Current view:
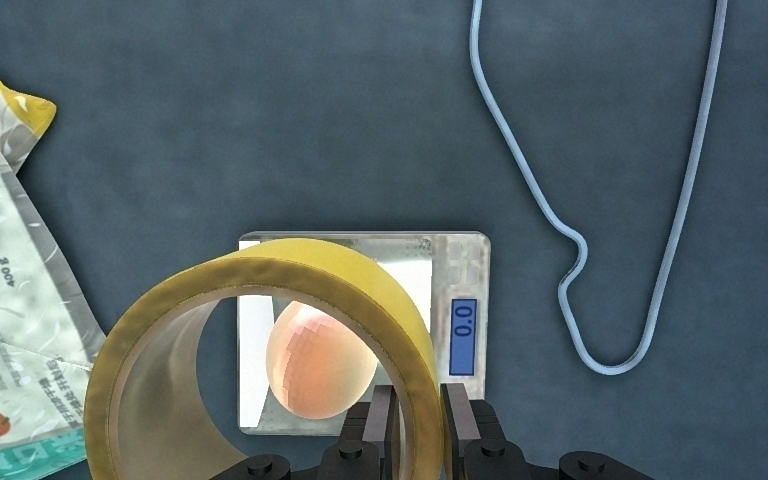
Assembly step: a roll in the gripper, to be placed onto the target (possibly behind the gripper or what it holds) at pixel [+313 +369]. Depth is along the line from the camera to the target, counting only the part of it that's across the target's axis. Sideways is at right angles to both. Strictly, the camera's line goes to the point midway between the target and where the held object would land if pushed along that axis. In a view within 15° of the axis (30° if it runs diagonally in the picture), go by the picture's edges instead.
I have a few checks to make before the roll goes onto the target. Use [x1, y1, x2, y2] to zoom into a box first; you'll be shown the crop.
[150, 60, 570, 480]
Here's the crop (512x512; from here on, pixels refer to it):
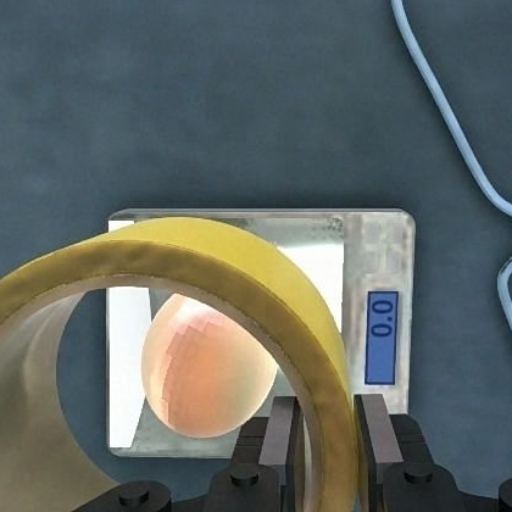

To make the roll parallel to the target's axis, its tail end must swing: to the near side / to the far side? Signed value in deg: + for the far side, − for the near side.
-1

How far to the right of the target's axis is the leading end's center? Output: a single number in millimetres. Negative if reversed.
-4.1

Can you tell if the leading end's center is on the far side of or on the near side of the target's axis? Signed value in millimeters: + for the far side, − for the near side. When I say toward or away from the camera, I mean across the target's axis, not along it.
-1.4

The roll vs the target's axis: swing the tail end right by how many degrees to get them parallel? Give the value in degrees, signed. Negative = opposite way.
0

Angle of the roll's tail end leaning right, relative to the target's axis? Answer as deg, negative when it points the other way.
0

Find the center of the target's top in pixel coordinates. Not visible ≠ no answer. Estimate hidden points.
(199, 376)

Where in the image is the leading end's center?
(183, 379)

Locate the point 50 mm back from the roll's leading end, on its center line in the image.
(136, 457)

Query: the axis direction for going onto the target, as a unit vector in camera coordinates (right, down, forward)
[0.05, -0.09, 0.99]

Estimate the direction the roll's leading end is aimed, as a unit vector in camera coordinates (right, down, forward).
[0.06, -0.10, 0.99]

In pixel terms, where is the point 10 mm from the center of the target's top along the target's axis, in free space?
(194, 387)

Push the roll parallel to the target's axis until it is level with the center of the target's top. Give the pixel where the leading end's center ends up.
(191, 367)
